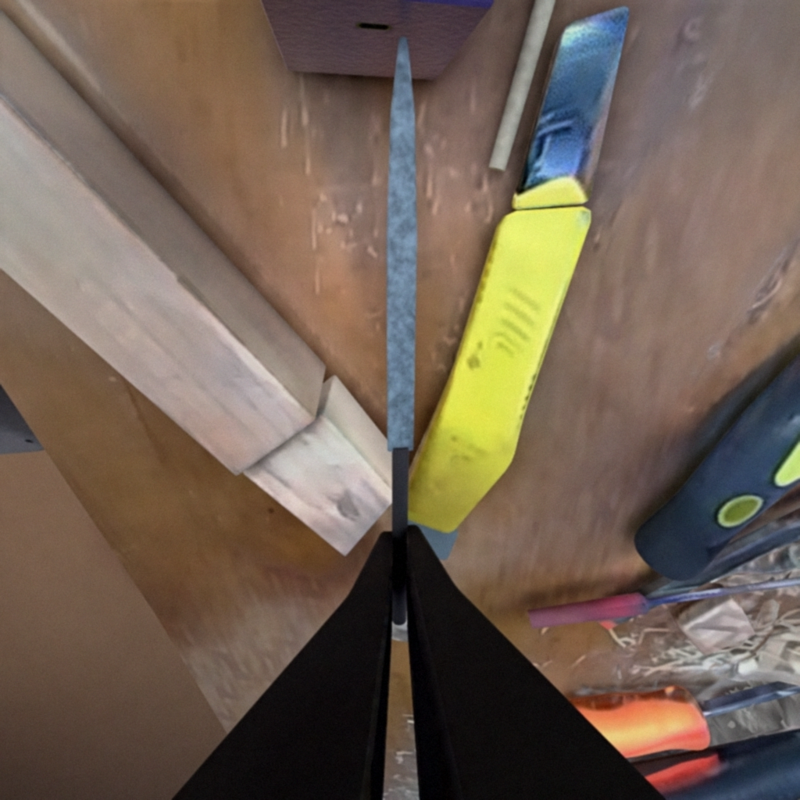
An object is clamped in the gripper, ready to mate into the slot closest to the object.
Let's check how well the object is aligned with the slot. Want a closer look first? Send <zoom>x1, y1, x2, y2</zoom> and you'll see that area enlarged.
<zoom>270, 10, 530, 270</zoom>
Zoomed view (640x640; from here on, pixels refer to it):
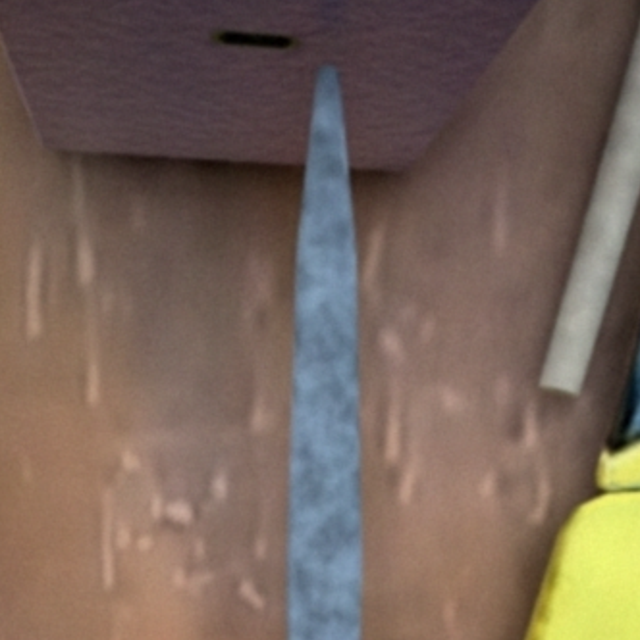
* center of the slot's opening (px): (255,40)
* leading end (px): (327,72)
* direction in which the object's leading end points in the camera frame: [0.00, -0.96, -0.29]
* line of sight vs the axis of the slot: 73 deg
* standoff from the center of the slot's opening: 1.9 mm
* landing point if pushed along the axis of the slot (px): (328,39)
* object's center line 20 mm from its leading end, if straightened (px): (323,375)

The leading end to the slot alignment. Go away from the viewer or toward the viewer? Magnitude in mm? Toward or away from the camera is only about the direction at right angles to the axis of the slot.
away, 0.5 mm

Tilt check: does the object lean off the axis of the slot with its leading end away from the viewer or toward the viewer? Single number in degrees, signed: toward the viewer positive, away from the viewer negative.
-10

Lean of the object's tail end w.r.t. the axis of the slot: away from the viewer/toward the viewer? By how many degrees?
toward, 10 deg
